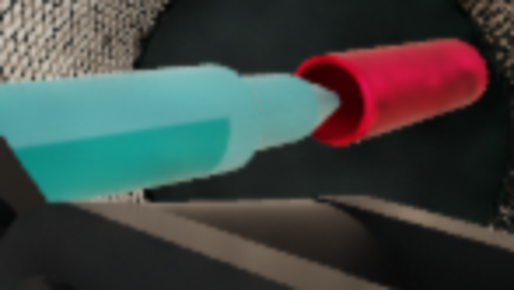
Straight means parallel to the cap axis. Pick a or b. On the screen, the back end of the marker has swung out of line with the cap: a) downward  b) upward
b
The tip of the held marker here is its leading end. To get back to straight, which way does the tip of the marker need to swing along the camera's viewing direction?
Toward the camera
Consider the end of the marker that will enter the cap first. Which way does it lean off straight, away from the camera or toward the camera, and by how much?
Away from the camera, 7°
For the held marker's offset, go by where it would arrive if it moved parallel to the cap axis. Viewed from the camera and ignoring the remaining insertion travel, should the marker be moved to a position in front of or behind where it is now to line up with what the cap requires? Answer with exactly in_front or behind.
behind
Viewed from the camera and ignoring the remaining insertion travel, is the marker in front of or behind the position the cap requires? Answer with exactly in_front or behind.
in_front
